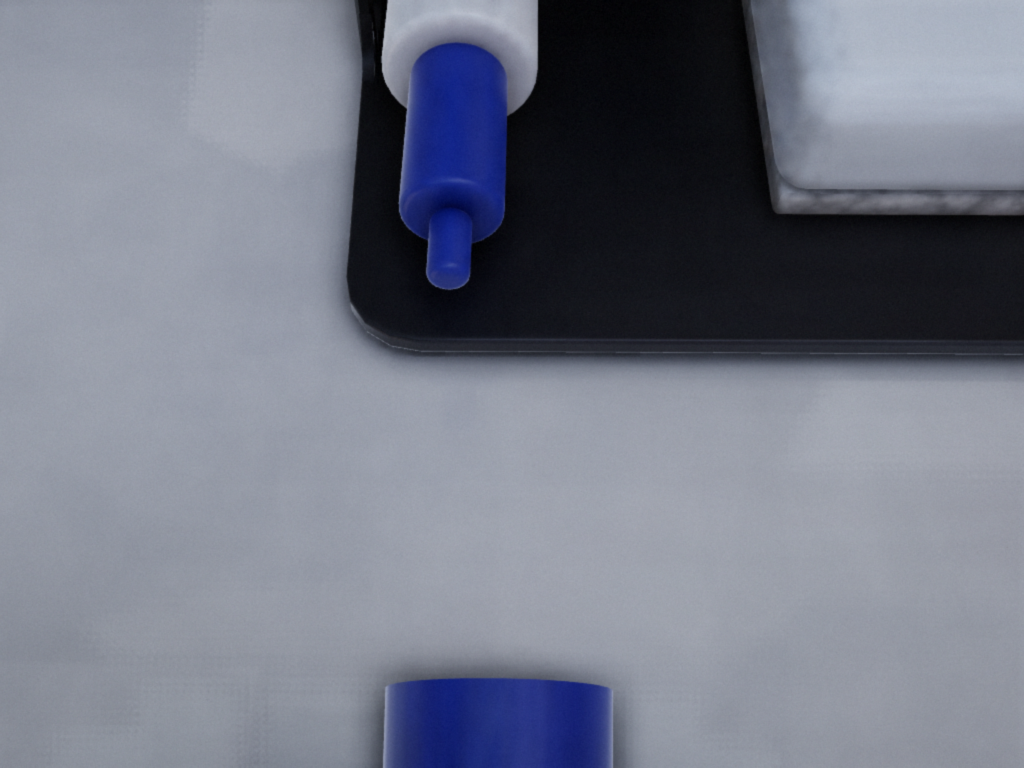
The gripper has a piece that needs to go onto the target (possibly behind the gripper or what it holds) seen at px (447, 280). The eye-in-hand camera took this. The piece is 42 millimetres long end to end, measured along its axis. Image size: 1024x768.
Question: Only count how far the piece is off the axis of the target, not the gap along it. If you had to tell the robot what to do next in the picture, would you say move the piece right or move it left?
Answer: I'd say move it left.

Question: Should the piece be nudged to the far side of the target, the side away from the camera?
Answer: No

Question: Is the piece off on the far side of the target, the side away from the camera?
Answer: Yes

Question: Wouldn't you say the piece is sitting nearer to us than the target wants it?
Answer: No

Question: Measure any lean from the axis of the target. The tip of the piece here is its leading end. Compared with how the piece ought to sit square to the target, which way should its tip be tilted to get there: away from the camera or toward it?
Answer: Away from the camera

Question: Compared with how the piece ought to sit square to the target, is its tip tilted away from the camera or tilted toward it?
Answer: Toward it

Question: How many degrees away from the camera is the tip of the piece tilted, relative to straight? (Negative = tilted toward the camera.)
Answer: -6.9°
